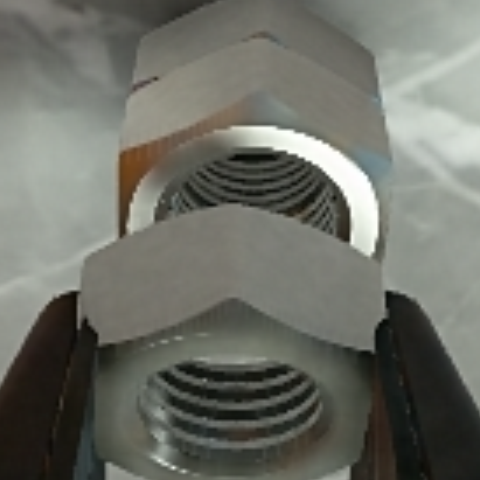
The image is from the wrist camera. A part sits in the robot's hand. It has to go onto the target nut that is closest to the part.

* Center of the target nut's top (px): [252, 233]
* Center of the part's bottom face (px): [230, 303]
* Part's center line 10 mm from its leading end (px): [229, 401]
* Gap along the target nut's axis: 6.6 mm
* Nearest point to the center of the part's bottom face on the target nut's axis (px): [252, 280]
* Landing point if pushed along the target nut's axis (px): [232, 255]

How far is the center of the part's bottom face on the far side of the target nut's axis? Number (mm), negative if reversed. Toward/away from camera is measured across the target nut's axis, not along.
+2.5

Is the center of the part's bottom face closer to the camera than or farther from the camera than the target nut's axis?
Farther

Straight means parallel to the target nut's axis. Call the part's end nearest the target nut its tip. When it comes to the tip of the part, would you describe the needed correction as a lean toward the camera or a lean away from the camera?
Away

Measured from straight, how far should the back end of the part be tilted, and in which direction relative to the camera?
11°, toward the camera

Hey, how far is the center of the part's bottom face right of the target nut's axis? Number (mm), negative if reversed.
-1.7

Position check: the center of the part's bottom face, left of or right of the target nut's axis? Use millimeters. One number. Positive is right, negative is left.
-1.7
